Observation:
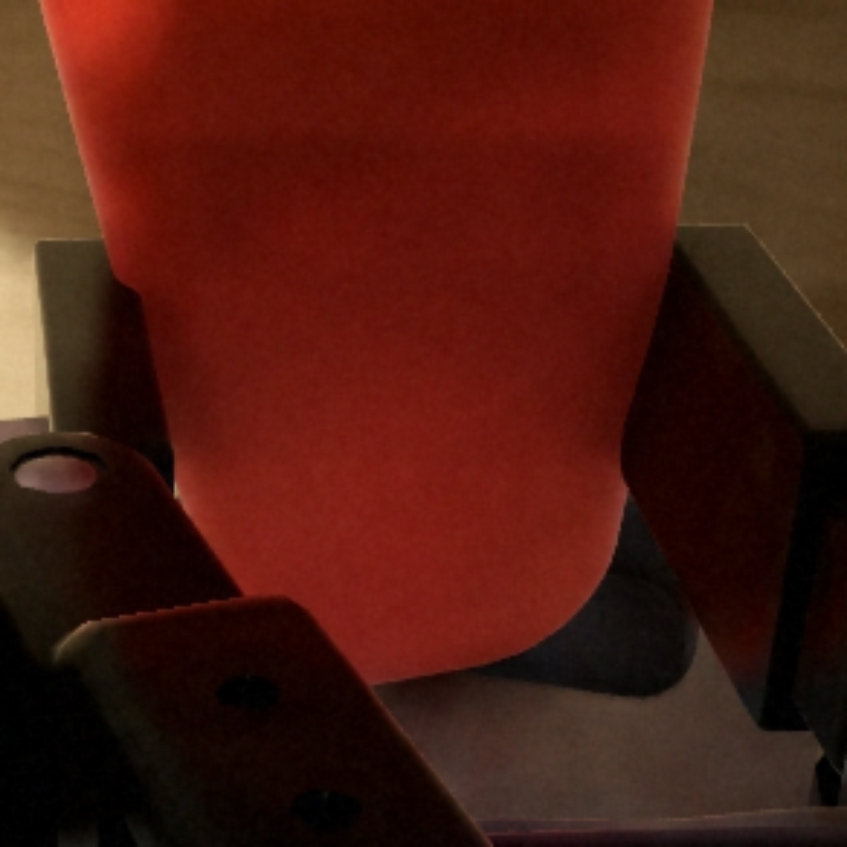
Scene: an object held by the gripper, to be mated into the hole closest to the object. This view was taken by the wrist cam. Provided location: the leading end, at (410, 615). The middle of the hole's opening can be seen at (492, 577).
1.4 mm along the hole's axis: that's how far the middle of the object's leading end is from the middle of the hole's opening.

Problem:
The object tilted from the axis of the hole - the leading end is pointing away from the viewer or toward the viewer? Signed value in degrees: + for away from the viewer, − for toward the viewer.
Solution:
-6

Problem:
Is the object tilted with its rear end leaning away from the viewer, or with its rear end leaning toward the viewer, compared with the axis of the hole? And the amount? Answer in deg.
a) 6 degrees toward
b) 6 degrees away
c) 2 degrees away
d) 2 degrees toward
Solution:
b

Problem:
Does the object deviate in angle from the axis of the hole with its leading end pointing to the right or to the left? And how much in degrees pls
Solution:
Right, 2 degrees

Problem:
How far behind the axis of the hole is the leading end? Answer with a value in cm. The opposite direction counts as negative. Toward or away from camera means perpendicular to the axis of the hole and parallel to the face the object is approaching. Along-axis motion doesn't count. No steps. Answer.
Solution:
-0.51

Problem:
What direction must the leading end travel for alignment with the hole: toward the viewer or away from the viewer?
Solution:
Away

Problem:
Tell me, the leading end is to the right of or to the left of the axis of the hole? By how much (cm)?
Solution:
Left, 0.75 cm

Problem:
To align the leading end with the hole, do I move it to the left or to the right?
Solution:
Right

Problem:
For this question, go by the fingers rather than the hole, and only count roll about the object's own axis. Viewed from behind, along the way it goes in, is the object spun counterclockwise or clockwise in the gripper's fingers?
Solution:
counterclockwise

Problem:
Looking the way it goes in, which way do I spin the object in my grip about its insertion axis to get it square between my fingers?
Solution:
Clockwise

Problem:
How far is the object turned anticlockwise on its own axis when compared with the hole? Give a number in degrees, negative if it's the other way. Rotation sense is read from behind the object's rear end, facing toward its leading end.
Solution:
21

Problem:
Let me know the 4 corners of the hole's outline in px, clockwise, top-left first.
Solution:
(308, 456), (712, 511), (689, 707), (271, 641)

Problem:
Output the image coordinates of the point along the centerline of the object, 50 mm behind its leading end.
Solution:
(391, 295)

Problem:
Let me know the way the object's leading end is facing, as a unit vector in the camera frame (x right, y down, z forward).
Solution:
[0.16, 0.53, 0.83]

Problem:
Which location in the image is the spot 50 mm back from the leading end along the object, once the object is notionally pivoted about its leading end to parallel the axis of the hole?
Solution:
(410, 358)

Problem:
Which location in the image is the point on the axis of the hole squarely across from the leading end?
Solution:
(492, 571)

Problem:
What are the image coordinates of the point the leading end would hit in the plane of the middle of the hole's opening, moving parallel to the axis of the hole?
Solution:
(410, 621)
